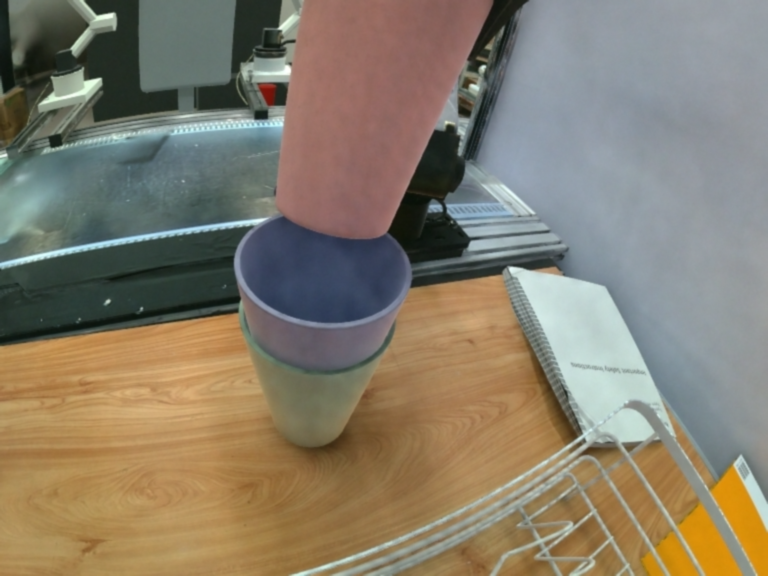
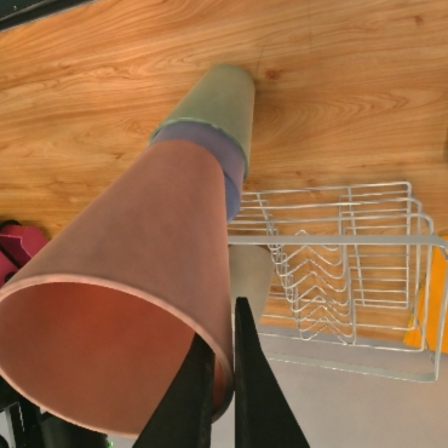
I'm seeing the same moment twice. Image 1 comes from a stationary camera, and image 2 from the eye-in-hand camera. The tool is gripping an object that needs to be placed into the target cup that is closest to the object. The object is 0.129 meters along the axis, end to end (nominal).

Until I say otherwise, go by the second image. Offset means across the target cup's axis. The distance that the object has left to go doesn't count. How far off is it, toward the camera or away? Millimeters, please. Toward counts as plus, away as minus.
+24.3 mm
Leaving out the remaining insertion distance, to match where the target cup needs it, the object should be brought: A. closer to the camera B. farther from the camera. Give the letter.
B
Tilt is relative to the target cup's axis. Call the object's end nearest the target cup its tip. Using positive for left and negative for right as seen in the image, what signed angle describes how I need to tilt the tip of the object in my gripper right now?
-2°
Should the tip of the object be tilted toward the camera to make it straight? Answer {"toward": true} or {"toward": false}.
{"toward": true}
